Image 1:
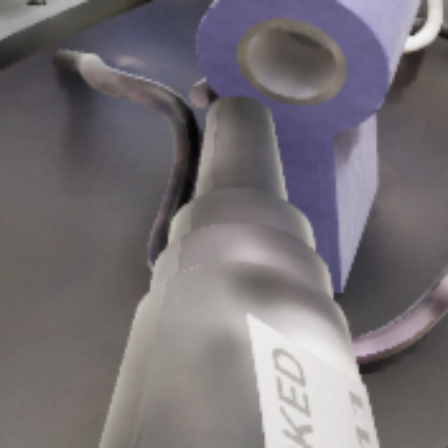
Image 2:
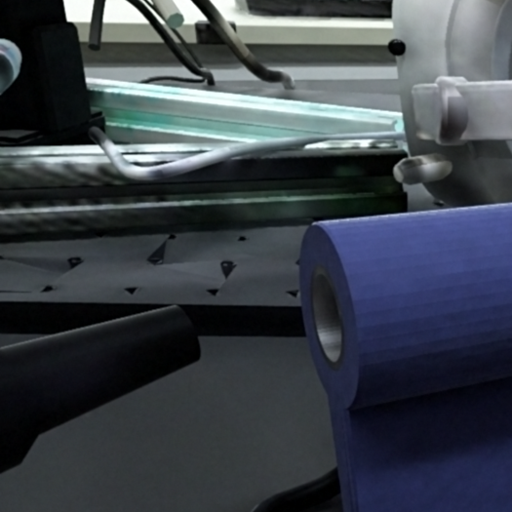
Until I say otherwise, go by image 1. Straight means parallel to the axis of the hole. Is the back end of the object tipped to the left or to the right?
right

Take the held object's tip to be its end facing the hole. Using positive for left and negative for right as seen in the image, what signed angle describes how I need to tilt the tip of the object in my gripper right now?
-16°

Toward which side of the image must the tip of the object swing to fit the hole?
Right

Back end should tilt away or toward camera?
toward

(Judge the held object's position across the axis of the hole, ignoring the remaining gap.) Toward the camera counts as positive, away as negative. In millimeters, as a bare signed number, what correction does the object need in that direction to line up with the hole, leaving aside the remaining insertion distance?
1.2

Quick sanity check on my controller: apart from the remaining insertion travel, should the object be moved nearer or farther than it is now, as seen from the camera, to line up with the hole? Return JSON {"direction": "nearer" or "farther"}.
{"direction": "nearer"}

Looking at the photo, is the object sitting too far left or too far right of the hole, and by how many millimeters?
Too far left, 2.9 mm

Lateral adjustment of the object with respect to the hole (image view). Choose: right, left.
Right
